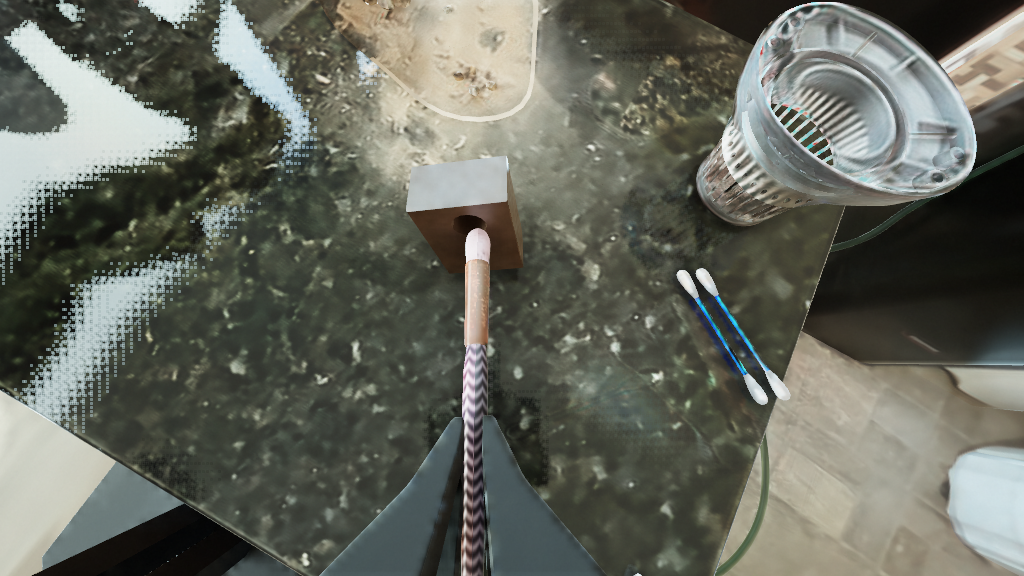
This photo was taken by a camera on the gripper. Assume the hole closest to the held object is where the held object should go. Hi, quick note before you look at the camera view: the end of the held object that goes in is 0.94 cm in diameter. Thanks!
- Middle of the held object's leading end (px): (478, 229)
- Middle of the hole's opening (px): (469, 225)
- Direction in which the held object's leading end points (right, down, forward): [-0.03, -0.90, 0.43]
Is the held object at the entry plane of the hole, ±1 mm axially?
Yes
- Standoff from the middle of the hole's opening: 0.5 mm
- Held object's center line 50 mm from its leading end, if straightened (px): (474, 357)
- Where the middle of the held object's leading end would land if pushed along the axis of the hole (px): (478, 228)
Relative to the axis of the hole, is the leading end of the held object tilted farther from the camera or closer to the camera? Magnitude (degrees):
Farther, 1°
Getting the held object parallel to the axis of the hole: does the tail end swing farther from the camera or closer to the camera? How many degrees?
Farther, 1°
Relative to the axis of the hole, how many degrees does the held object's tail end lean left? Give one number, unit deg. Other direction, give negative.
0
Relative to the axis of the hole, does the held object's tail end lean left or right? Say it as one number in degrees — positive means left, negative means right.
0
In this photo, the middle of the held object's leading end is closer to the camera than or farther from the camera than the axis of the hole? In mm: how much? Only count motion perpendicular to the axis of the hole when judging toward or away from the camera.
Farther, 1.8 mm
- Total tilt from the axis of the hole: 1°
